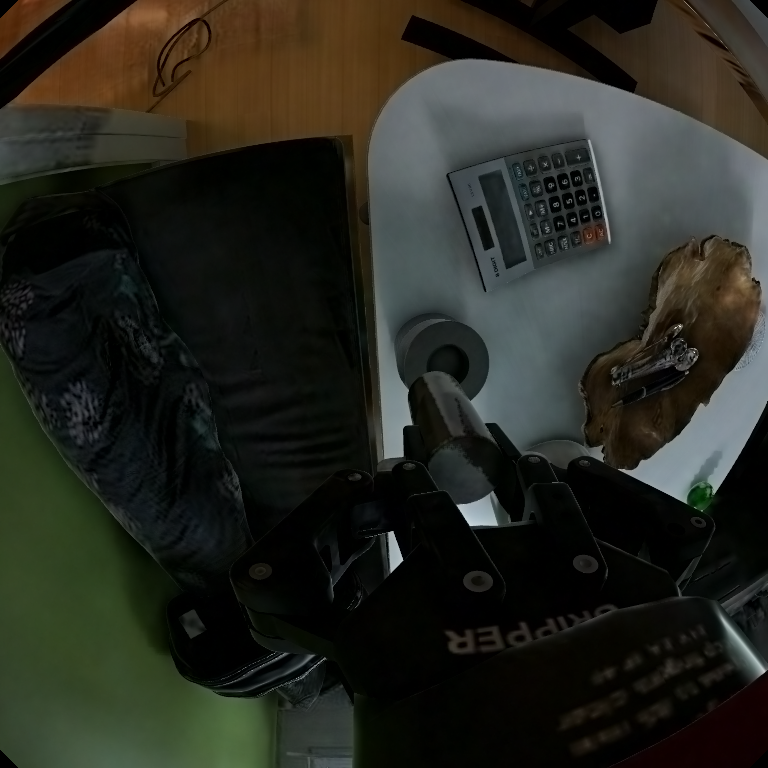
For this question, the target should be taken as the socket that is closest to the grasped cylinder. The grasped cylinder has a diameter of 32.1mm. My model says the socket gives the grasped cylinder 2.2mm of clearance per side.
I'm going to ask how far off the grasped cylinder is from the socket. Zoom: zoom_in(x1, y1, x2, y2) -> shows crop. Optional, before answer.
zoom_in(240, 280, 540, 580)
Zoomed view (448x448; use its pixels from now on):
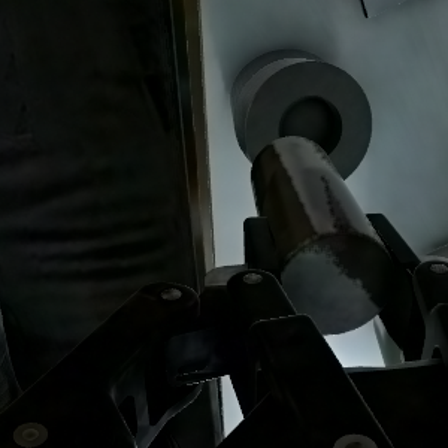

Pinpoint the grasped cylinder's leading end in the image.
(291, 175)

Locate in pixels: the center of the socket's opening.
(311, 129)

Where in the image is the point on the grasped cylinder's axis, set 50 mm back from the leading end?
(314, 232)

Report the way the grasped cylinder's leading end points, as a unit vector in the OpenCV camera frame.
[-0.01, -0.32, 0.95]

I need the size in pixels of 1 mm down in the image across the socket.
1.8

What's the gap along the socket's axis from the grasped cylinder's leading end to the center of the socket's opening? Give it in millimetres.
80 mm

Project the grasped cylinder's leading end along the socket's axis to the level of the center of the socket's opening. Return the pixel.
(250, 135)

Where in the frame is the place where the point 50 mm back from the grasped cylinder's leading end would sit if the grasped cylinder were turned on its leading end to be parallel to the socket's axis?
(335, 217)

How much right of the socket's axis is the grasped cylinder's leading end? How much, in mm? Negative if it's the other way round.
-34

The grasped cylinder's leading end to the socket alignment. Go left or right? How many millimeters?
right, 34 mm

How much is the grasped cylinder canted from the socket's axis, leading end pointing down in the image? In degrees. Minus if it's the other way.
-5

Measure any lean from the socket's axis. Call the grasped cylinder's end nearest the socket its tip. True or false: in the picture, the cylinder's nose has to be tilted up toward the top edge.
False

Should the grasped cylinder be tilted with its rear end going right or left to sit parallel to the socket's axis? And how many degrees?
right, 7 degrees
